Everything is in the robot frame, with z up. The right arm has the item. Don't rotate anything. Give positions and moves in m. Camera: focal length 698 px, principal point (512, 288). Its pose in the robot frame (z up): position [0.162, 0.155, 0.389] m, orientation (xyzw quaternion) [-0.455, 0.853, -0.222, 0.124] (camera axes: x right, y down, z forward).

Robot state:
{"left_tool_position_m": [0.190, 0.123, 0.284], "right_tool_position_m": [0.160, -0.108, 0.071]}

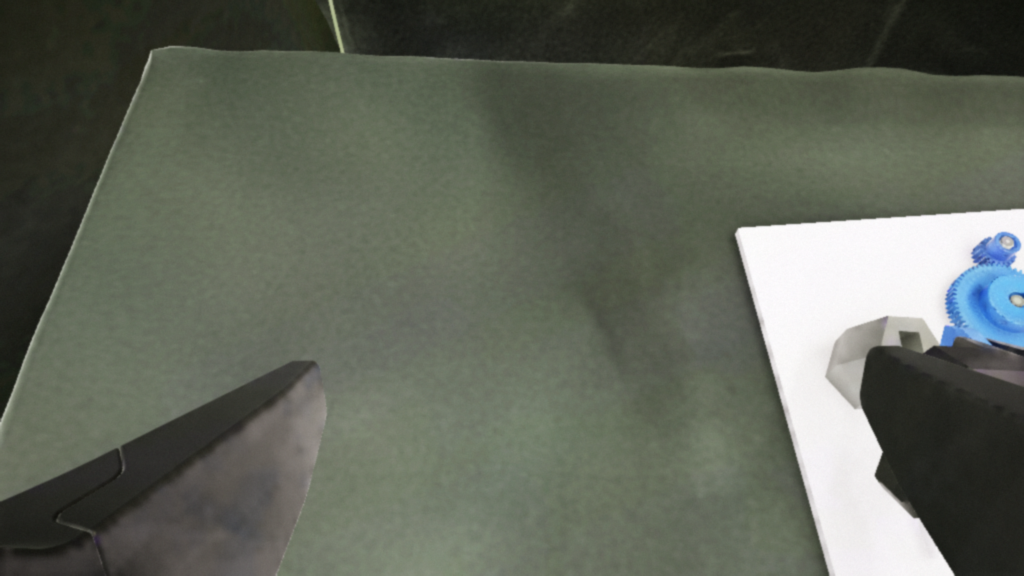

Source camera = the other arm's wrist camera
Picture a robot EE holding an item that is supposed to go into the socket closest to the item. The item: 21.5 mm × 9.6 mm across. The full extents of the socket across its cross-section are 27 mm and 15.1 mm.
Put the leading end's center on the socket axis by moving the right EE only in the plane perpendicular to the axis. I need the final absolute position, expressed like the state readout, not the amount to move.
[0.158, -0.106, 0.071]
